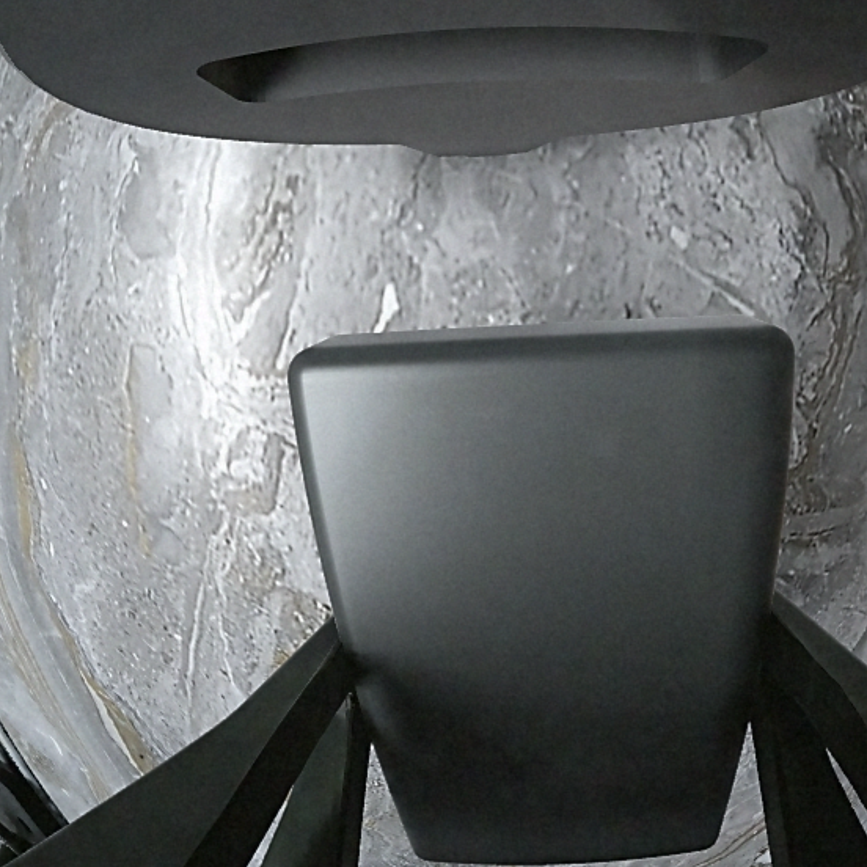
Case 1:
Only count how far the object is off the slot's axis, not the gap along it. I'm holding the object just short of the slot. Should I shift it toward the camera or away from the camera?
I should shift it toward the camera.

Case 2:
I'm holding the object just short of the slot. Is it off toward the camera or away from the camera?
It's off away from the camera.

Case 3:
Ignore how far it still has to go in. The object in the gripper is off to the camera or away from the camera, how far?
Away from the camera, 8.0 mm.

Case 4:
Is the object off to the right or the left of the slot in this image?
The right
